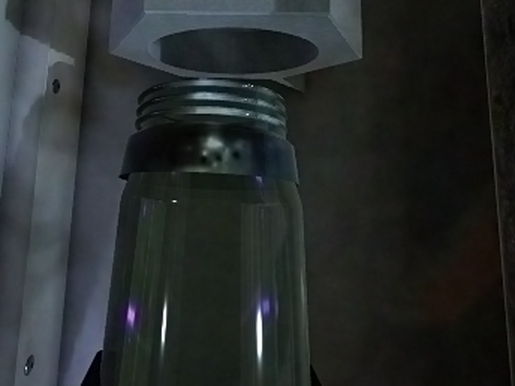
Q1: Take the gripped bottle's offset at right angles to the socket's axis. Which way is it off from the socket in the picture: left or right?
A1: Left
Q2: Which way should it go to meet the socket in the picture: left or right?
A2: Right
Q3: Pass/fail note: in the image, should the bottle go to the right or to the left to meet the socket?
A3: To the right
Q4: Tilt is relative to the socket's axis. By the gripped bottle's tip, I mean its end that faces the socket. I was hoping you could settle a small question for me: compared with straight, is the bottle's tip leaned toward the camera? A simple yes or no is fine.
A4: No
